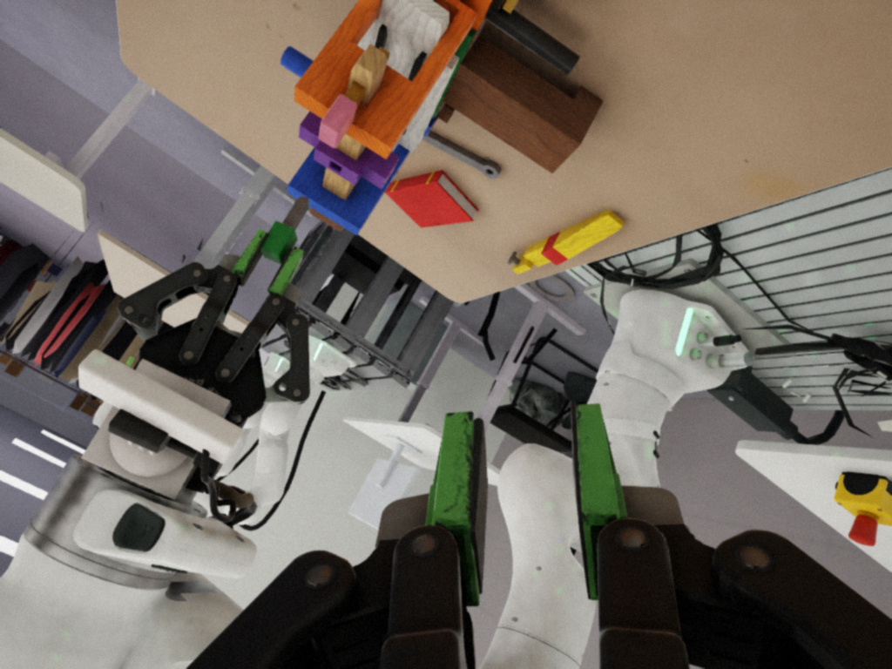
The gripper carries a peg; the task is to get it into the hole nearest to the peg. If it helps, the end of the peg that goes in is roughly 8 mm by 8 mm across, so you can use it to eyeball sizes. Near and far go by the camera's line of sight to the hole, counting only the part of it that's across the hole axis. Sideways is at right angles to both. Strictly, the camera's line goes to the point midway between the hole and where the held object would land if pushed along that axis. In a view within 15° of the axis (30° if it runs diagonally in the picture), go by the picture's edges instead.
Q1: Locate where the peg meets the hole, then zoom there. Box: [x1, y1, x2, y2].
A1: [250, 140, 370, 260]
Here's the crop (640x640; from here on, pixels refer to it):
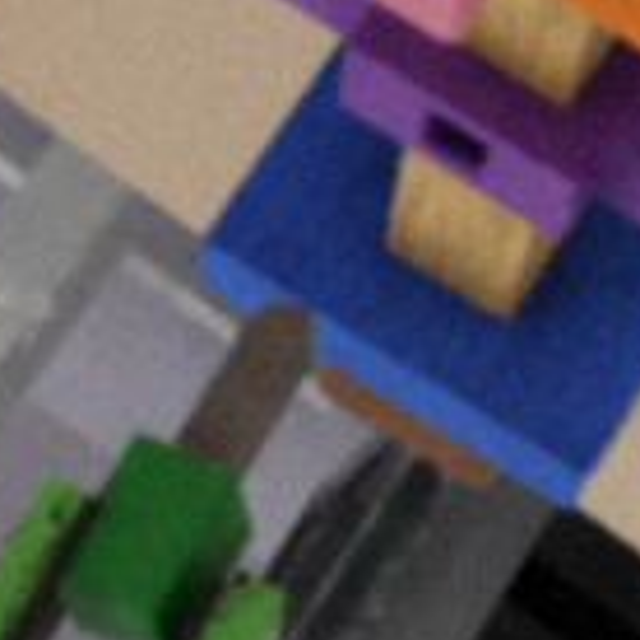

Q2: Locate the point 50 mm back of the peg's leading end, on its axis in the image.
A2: [117, 611]

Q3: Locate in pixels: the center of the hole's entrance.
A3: [455, 144]

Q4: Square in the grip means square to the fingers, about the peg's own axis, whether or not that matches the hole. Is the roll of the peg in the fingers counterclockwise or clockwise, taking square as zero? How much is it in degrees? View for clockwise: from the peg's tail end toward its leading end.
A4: Hard to tell from this view: somewhere between 4° counterclockwise and 39° counterclockwise. A closer look or another angle would help.

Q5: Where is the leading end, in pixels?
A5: [297, 313]

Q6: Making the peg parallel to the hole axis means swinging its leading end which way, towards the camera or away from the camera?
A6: Towards

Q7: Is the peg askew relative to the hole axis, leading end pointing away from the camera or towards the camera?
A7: Away

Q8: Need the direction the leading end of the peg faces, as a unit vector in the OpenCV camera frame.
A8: [0.39, -0.85, 0.35]

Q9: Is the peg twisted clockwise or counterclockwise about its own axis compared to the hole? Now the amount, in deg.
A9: Unclear from this view: probably between 2° clockwise and 34° counterclockwise. A closer look or another angle would help.

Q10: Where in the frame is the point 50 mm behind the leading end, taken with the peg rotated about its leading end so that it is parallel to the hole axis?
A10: [98, 608]

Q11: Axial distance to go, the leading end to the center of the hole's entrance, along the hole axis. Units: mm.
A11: 32.4 mm

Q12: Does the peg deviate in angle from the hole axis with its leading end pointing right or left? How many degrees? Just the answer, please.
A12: Left, 3°

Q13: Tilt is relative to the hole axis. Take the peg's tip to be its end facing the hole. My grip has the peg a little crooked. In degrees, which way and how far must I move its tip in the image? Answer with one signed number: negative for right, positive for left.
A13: -3°

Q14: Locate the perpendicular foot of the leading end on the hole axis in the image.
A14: [334, 326]

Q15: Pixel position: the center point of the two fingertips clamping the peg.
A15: [171, 546]

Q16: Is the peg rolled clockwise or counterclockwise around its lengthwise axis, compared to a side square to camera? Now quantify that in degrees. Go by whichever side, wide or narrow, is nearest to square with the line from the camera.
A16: Unclear from this view: somewhere between 16° counterclockwise and 51° counterclockwise. A closer look or another angle would help.

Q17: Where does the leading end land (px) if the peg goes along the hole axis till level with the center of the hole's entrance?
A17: [419, 133]
